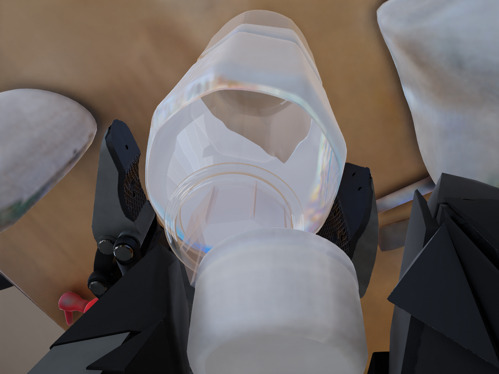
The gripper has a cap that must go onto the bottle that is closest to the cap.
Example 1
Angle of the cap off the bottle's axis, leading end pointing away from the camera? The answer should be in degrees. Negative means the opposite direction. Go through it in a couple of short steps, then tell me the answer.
If it were straight, the cap would be seen about 41° from end-on
It's seen about 53° from end-on
Its back end leans 53 - 41 = 12° away from the camera, so its leading end points toward the camera
So: -12
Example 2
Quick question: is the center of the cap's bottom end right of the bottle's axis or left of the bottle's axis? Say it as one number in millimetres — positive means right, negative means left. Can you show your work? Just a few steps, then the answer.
Leading end at [275, 281], bottle at [239, 262]
Gap along the axis ≈ 5.7 mm
Pushed straight on, it lands at [275, 262]
Its miss has a component of 36.2 px right
Scale that way ≈ 4.93 px/mm
Offset = 36.2 / 4.93 = 7.3 mm
So: 7.3
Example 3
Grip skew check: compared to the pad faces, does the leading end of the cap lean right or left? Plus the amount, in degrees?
0°
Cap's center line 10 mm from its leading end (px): [276, 328]
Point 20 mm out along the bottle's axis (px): [230, 341]
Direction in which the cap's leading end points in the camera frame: [0.04, -0.65, 0.76]
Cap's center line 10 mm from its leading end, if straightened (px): [276, 321]
